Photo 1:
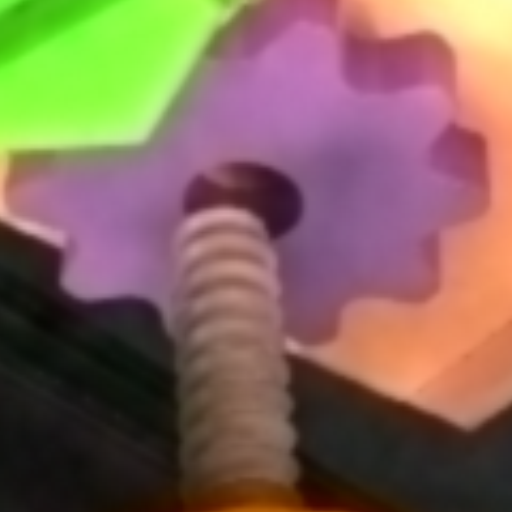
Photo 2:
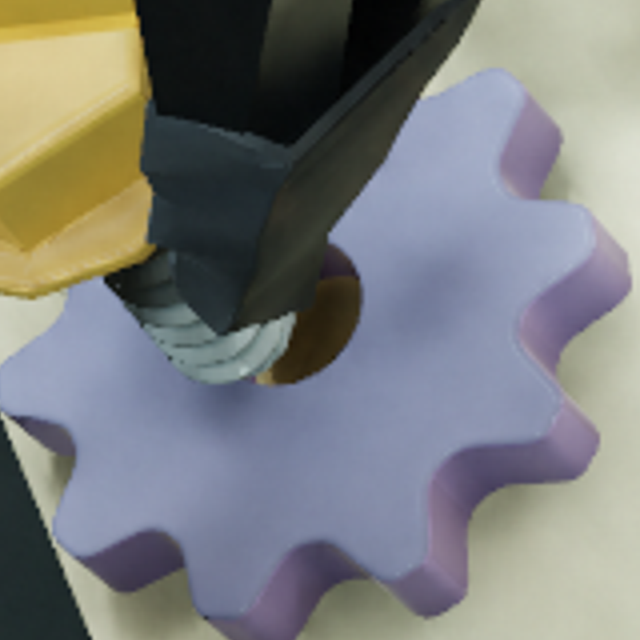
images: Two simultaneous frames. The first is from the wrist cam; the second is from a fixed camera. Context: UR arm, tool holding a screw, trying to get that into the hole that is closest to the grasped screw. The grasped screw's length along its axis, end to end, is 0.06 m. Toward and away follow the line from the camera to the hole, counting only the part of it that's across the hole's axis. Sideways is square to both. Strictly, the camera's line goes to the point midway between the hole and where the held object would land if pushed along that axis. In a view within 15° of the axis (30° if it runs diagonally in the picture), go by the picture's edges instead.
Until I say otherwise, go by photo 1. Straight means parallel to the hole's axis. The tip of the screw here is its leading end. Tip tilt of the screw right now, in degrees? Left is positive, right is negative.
+6.3°
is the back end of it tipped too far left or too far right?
right
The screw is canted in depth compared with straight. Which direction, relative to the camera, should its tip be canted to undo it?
Toward the camera
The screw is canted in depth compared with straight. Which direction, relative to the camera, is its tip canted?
Away from the camera
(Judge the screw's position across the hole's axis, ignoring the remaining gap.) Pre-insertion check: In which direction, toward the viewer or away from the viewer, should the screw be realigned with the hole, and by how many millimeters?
Toward the viewer, 3.4 mm
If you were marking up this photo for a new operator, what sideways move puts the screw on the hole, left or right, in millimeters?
Right, 2.5 mm
